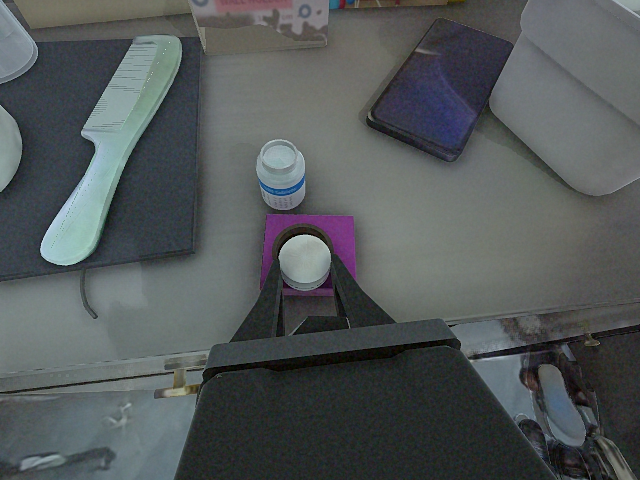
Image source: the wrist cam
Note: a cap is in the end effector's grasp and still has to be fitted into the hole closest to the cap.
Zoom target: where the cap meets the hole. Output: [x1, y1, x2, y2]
[230, 210, 390, 370]
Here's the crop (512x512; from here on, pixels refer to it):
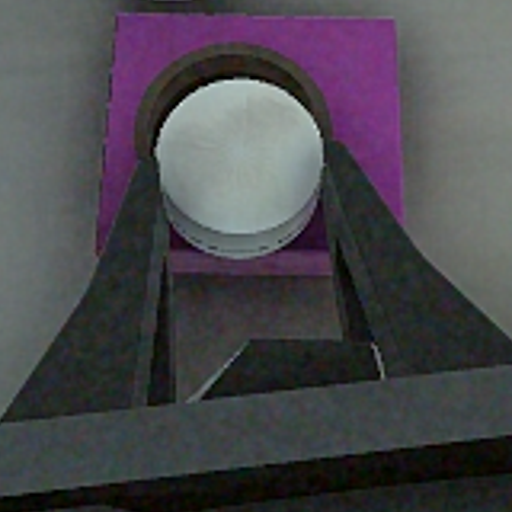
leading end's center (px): (239, 179)
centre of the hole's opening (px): (233, 129)
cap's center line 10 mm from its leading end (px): (240, 157)
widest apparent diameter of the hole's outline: 171 px
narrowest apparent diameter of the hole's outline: 156 px
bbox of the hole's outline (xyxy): [147, 54, 318, 211]
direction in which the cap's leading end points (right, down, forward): [-0.06, 0.42, 0.91]
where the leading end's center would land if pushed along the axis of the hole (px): (239, 189)
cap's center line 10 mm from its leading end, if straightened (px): (238, 157)
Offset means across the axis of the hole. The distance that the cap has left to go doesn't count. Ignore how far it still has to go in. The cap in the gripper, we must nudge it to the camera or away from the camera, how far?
Away from the camera, 11.4 mm.
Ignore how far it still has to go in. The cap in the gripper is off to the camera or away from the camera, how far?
To the camera, 11.4 mm.
